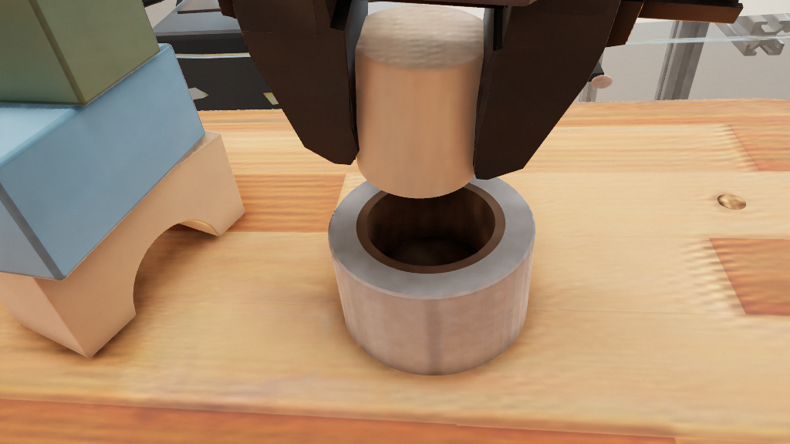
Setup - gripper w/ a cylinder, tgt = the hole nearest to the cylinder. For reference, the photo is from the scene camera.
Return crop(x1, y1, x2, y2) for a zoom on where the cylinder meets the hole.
crop(230, 0, 590, 360)
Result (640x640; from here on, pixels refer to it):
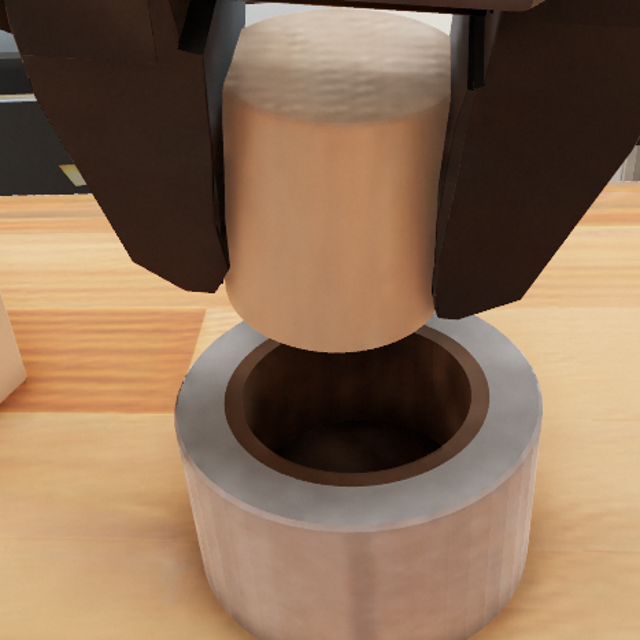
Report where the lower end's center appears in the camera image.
(333, 283)
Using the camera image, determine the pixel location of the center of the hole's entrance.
(355, 391)
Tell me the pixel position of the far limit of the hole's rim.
(350, 324)
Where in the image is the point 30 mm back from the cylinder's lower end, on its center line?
(339, 63)
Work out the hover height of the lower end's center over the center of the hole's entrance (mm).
12 mm
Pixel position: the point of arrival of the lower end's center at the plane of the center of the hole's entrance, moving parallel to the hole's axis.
(338, 353)
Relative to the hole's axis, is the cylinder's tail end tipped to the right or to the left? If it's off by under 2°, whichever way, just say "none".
Right
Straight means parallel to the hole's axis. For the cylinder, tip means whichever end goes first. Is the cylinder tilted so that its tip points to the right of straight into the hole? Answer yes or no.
no
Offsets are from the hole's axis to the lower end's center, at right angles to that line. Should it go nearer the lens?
Yes
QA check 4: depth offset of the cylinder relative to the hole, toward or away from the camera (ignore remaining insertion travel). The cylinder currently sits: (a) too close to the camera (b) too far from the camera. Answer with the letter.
b
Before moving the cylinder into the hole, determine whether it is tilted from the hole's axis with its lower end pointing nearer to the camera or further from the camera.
Further
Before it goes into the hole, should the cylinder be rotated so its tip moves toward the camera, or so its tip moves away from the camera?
It should be rotated so its tip moves toward the camera.
